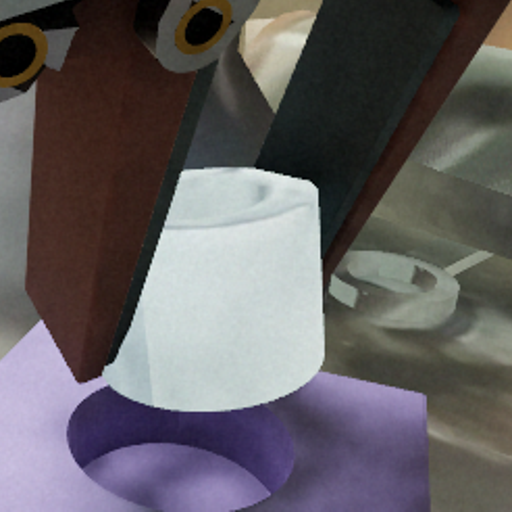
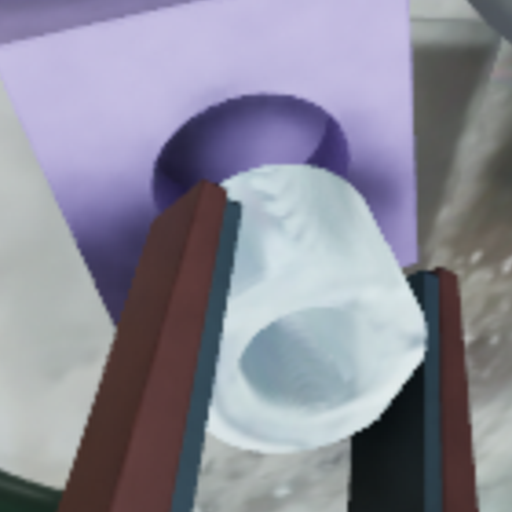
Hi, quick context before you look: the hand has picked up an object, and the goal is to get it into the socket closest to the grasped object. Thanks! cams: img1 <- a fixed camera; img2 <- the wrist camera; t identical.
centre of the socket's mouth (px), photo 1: (179, 435)
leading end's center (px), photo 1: (209, 351)
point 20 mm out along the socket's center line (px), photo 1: (189, 335)
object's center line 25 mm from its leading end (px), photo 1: (197, 211)
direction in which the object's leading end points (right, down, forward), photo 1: [0.11, 0.95, 0.28]
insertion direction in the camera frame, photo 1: [-0.06, 0.94, 0.33]
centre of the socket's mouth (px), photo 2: (253, 175)
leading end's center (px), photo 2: (276, 252)
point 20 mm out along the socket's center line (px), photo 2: (275, 248)
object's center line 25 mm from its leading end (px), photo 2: (305, 352)
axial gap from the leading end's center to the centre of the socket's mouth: 17.7 mm
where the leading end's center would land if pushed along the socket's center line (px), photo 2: (257, 188)
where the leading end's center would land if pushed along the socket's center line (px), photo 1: (200, 439)
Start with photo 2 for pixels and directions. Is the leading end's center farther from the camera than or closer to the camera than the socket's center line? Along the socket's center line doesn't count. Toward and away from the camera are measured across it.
farther
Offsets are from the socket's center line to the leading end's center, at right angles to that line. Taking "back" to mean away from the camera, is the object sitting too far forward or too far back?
too far back
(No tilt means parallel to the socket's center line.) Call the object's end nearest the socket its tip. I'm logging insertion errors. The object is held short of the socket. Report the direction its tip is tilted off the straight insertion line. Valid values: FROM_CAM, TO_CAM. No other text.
FROM_CAM
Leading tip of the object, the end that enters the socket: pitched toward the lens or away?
Away
